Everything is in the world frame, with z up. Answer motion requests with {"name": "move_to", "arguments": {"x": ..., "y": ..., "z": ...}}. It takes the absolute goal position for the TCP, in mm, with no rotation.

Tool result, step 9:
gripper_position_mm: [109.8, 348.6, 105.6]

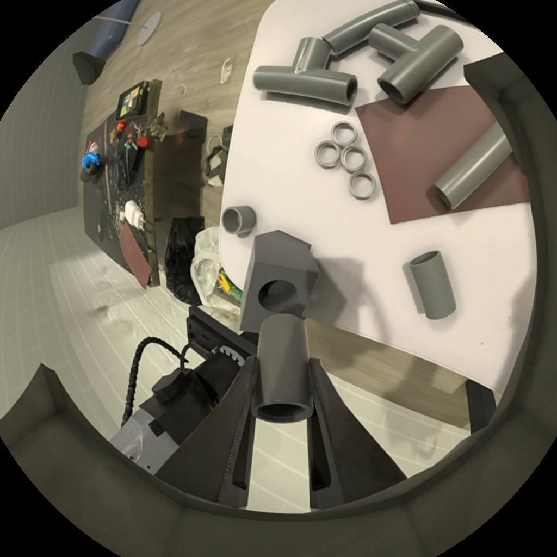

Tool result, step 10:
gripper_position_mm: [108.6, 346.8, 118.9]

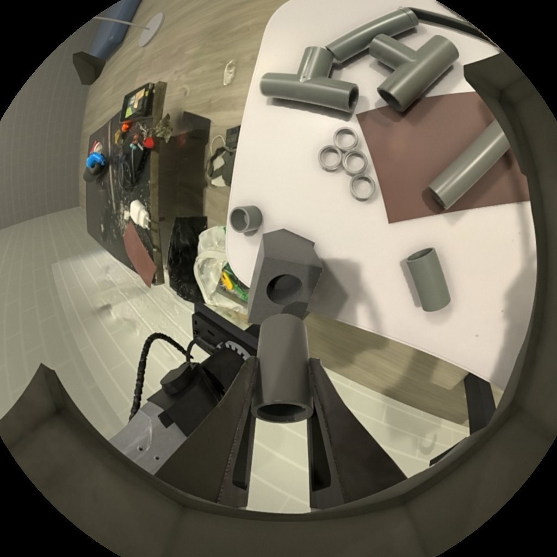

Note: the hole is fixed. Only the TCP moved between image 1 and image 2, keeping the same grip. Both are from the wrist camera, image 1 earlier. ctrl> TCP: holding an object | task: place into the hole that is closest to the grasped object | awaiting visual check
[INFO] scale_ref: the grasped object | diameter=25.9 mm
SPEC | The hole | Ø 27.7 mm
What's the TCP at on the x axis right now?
108.6 mm
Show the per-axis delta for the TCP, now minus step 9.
[-1.2, -1.8, 13.3]
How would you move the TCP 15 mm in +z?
{"name": "move_to", "arguments": {"x": 108.6, "y": 346.8, "z": 133.9}}
